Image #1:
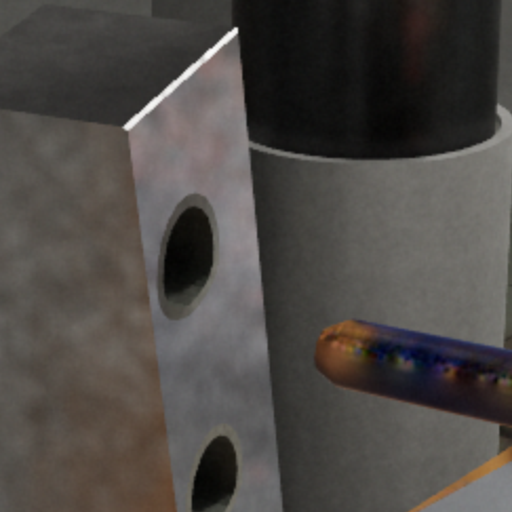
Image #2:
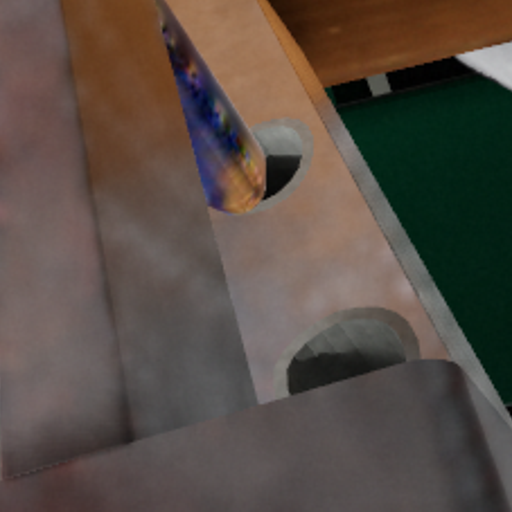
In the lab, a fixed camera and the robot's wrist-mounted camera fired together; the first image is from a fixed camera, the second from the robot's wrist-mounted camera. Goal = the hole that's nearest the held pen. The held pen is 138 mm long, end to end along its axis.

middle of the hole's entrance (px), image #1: (189, 259)
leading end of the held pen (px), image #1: (325, 349)
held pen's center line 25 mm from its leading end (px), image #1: (465, 381)
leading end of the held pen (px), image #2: (240, 193)
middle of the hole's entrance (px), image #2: (344, 372)
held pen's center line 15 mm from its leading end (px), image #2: (190, 118)
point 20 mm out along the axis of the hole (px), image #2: (272, 278)
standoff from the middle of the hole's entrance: 24.3 mm
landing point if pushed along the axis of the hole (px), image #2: (323, 303)
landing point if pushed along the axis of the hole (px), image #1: (193, 324)
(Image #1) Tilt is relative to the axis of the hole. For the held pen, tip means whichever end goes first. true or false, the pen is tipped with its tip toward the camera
false
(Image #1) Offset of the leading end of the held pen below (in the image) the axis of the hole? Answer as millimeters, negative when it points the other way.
10.5
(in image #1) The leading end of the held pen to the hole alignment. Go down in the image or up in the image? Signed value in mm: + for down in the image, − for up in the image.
-10.5
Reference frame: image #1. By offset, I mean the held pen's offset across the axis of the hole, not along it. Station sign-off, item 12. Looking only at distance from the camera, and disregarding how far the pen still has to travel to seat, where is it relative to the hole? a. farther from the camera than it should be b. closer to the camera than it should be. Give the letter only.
a
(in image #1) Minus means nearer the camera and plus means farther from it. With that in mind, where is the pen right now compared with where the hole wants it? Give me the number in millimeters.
+6.0 mm
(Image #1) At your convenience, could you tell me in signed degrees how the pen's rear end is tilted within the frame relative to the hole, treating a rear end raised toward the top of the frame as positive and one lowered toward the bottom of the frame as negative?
-2°
